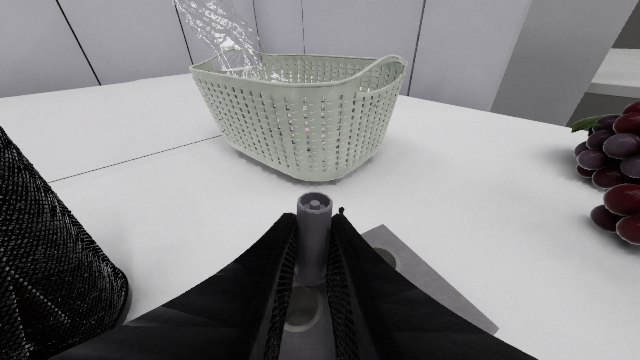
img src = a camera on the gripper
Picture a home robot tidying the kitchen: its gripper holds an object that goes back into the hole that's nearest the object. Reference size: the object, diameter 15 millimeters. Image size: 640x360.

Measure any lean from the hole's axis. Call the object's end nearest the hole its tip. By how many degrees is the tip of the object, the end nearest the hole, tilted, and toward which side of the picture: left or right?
6° to the left

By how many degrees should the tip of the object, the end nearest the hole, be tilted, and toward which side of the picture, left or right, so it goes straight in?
6° to the right

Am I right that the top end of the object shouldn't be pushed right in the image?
Yes

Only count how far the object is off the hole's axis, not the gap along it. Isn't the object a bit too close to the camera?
No

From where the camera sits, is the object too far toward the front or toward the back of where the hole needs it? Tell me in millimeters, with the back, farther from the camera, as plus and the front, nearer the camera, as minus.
+8 mm

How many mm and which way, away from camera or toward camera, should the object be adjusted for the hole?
8 mm toward the camera.

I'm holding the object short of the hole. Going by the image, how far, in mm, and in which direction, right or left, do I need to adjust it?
7 mm, left

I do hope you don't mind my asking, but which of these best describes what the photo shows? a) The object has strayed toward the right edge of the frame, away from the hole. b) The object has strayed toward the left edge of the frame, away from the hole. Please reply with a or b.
a

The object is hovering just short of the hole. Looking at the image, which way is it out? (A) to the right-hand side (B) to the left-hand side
A

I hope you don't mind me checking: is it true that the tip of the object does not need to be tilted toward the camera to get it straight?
Yes
